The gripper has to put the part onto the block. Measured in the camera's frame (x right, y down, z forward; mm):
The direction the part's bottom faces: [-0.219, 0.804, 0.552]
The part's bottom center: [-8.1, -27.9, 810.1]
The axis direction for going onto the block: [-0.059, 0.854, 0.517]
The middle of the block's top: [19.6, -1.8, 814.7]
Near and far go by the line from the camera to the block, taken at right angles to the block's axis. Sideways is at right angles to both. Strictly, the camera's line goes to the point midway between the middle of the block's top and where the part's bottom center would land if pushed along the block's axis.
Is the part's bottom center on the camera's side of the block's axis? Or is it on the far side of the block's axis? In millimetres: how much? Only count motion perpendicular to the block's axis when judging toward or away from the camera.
Far side, 8.4 mm
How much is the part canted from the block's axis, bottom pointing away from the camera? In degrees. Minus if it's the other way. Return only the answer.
2.8
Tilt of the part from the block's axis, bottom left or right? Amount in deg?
Left, 9.4 degrees
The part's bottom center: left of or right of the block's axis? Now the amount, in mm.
Left, 29.5 mm
